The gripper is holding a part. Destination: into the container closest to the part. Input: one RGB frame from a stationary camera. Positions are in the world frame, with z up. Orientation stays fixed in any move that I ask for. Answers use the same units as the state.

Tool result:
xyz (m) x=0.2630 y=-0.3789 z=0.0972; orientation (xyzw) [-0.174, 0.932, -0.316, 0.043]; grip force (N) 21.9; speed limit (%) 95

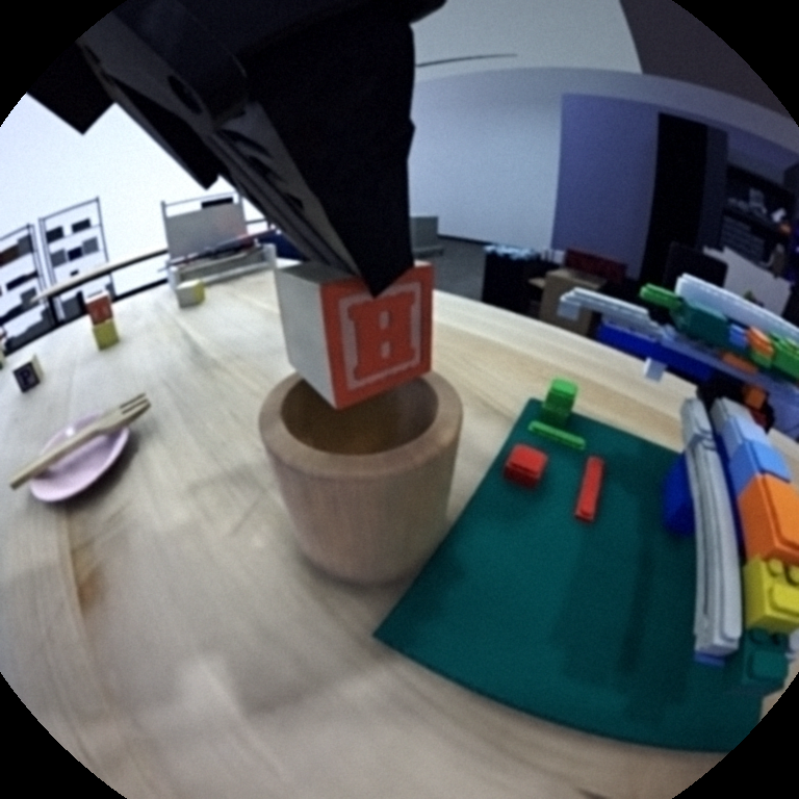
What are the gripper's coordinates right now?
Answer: x=0.2630 y=-0.3789 z=0.0972
